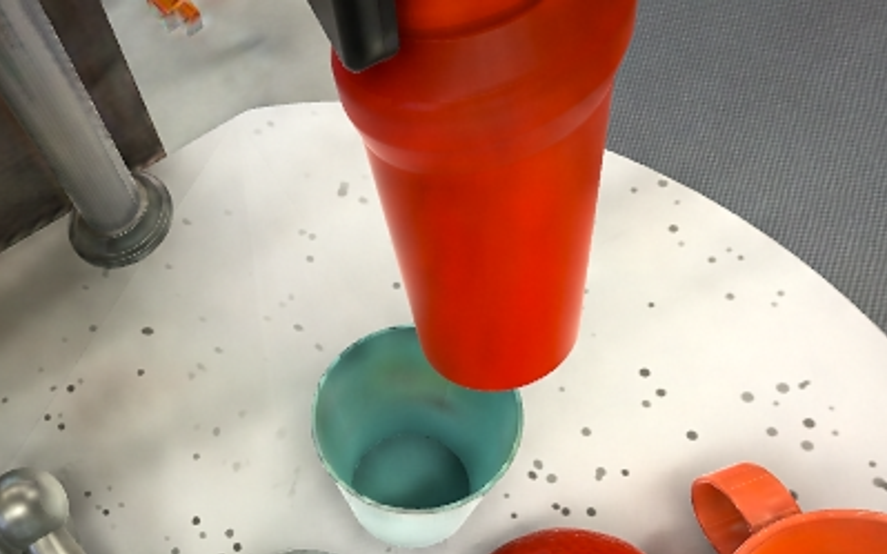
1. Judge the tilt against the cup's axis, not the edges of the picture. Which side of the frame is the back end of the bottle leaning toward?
Left

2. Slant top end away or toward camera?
toward

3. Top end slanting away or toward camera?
away

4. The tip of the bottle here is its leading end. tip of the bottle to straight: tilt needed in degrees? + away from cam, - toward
+6°

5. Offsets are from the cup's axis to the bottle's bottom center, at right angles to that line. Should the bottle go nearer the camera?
Yes

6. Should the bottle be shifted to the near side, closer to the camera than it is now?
Yes

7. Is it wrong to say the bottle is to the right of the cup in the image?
No
